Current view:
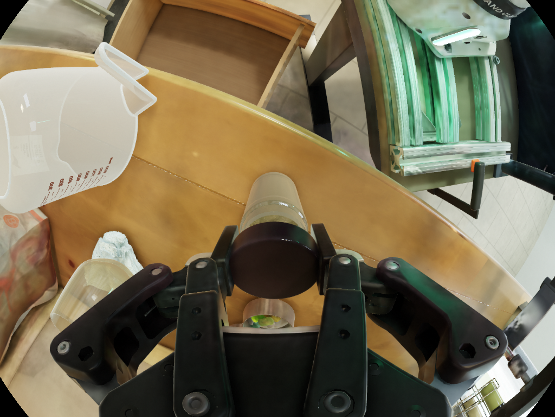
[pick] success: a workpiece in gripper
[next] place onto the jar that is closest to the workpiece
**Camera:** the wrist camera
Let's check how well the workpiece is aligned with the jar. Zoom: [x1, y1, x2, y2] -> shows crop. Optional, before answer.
[200, 180, 350, 330]
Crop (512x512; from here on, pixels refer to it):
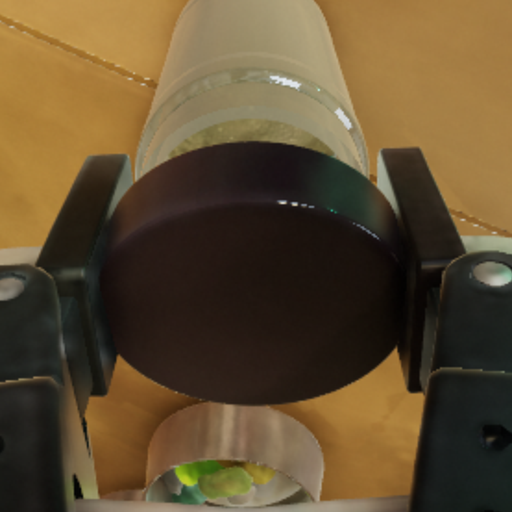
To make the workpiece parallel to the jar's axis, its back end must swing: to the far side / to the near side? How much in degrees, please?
Near side, 11°
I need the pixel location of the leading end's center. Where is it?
(254, 258)
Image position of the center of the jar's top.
(252, 215)
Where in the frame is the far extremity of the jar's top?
(253, 309)
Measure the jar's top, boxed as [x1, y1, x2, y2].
[135, 108, 368, 307]
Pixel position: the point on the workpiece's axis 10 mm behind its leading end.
(253, 310)
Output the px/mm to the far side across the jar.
5.3
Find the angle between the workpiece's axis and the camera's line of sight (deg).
46°
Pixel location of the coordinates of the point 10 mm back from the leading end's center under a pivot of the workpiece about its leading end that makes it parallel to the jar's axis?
(254, 299)
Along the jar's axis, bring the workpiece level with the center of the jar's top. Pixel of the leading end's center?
(253, 215)
